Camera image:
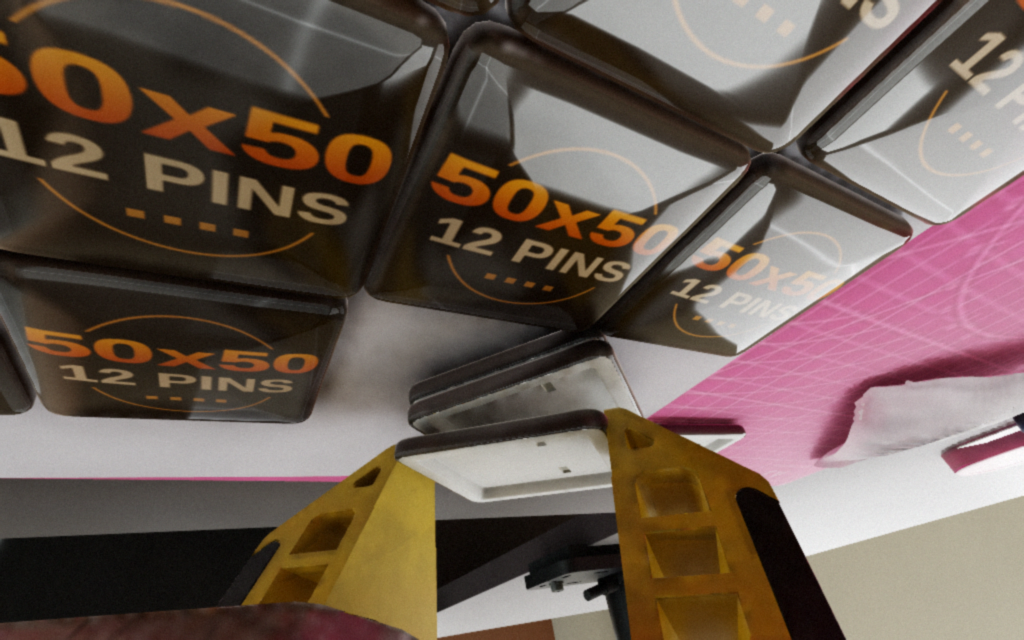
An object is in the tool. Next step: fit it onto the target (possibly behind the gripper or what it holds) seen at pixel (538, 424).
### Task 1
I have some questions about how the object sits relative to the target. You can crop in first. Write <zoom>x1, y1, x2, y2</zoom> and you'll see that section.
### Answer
<zoom>330, 200, 740, 610</zoom>
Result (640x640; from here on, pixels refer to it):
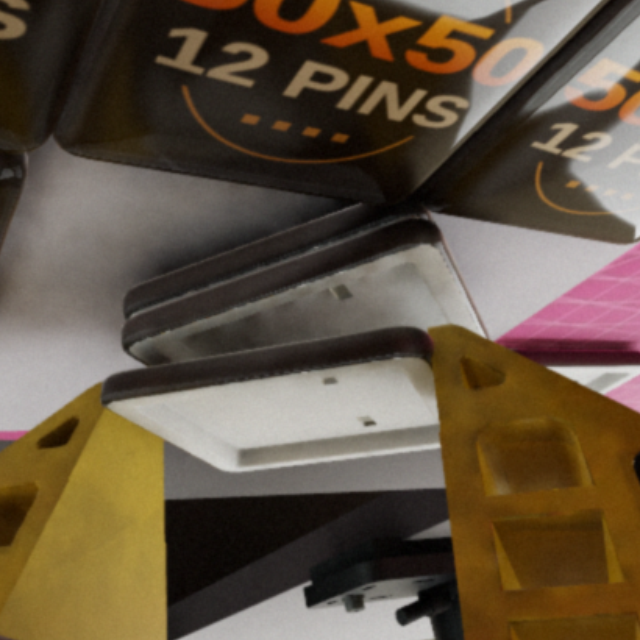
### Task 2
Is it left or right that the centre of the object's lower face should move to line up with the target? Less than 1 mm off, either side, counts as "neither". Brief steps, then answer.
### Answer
Leading end at (303,388), target at (325,350)
Gap along the axis ≈ 3.7 mm
Pushed straight on, it lands at (299,367)
Its miss has a component of 28.5 px left
Scale that way ≈ 5.93 px/mm
Offset = 28.5 / 5.93 = 4.8 mm
=> right
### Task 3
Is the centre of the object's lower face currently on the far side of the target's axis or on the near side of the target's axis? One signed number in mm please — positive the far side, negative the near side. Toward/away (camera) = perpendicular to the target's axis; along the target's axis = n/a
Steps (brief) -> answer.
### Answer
Leading end at (303,388), target at (325,350)
Gap along the axis ≈ 3.7 mm
Pushed straight on, it lands at (299,367)
Its miss has a component of 11.6 px to the far side
Scale that way ≈ 2.23 px/mm
Offset = 11.6 / 2.23 = 5.2 mm
=> 5.2
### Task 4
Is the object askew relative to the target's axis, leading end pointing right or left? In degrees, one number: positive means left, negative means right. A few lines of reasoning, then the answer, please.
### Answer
Leading end at (303,388)
10 mm back along its center line: (306,449)
If it were straight, that would be at (315,447)
The difference has a component of 8.8 px left
At about 6.2 px/mm, that's 8.8 / 6.2 = 1.4 mm
Its back end leans asin(1.4 / 10) = 8° that way, so its leading end points right
=> -8
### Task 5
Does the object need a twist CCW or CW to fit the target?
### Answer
It needs a 2° twist CCW.
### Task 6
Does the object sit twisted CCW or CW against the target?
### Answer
It sits twisted 2° CW.
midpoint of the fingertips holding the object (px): (282,367)
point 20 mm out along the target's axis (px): (351,473)
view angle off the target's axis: 68 degrees
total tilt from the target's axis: 8 degrees
